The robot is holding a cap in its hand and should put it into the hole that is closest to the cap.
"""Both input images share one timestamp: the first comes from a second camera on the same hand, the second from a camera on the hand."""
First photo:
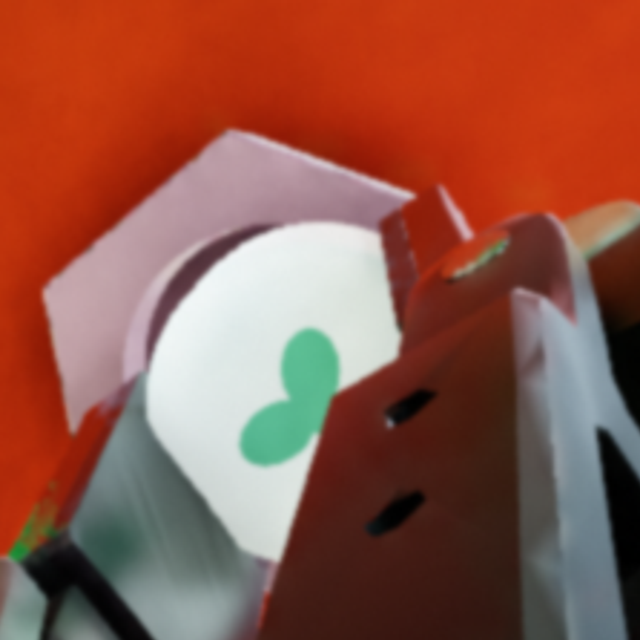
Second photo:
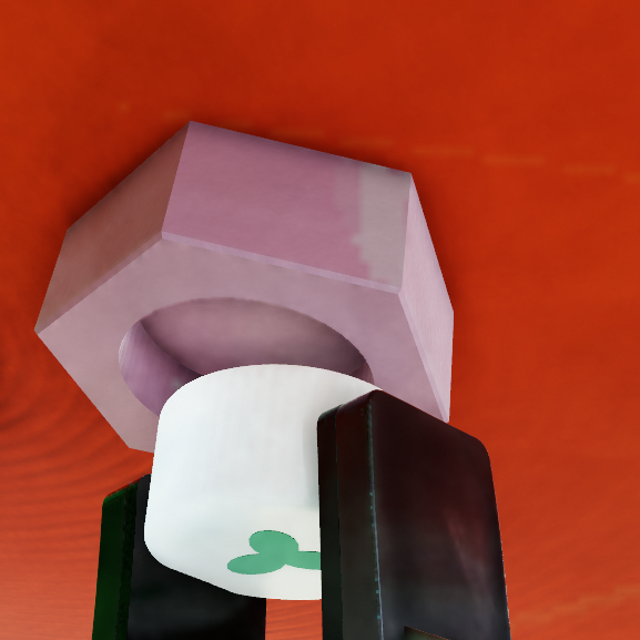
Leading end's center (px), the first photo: [323, 370]
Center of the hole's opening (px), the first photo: [270, 374]
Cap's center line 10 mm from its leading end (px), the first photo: [316, 393]
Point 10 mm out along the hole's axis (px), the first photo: [255, 388]
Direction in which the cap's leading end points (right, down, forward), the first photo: [-0.01, -0.18, 0.98]
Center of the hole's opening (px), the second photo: [246, 380]
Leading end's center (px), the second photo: [289, 428]
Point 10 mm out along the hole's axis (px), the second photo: [234, 448]
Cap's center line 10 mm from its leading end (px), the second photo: [283, 505]
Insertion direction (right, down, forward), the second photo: [0.10, -0.82, 0.57]
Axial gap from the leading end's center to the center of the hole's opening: 8.0 mm
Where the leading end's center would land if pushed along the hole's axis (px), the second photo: [297, 373]
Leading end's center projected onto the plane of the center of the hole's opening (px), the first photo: [332, 359]
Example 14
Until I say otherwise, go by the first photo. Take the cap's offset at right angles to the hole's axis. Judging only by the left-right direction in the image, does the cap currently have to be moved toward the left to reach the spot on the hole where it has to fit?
Yes
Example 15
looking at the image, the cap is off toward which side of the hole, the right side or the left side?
the right side
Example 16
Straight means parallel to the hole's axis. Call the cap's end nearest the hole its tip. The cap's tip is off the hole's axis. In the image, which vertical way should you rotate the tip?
Down
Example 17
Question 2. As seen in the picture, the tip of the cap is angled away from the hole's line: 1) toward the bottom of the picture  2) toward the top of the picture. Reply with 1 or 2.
2
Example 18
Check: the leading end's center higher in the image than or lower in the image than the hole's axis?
Higher
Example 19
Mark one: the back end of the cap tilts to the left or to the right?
right
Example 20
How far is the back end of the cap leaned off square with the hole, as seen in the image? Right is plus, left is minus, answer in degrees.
2.4°
